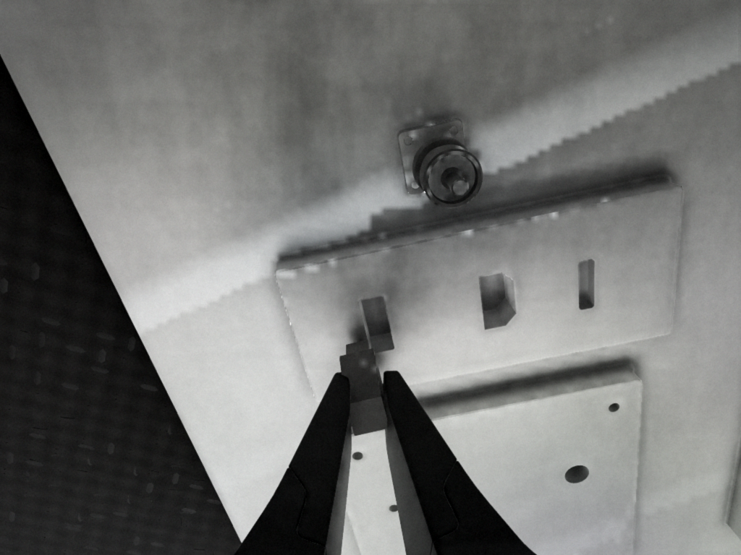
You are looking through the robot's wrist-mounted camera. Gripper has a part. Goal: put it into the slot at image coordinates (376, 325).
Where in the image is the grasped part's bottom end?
x=363, y=368
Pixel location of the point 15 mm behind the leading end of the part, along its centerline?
x=366, y=394
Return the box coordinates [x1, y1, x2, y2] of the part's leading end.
[346, 339, 381, 396]
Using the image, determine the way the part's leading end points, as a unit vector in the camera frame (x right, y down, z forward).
[-0.05, -0.30, 0.95]
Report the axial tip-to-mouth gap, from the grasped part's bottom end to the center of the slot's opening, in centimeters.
0.42
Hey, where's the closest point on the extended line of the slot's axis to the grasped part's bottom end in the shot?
x=377, y=332
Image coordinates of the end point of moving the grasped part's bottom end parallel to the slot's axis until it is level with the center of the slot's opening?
x=363, y=360
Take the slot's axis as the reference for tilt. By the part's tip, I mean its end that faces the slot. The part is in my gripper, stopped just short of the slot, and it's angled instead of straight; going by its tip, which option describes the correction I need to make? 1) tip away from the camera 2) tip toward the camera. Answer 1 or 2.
2
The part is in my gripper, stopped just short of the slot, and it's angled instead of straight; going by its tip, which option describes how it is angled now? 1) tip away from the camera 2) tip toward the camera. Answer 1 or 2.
1
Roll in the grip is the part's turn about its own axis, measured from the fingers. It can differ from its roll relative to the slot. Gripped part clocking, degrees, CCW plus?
+12.7°
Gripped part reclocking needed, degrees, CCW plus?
-12.7°
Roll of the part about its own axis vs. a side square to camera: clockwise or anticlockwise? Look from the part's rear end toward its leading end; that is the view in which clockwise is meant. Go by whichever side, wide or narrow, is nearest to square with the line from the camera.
Anticlockwise
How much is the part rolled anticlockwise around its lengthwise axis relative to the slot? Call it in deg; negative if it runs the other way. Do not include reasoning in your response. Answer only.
1.3
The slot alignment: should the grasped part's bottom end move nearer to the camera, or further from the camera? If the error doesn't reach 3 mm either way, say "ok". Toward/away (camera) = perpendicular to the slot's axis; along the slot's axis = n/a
Nearer
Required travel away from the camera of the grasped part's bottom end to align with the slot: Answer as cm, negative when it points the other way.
-1.25
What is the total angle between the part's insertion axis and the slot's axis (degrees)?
7.7
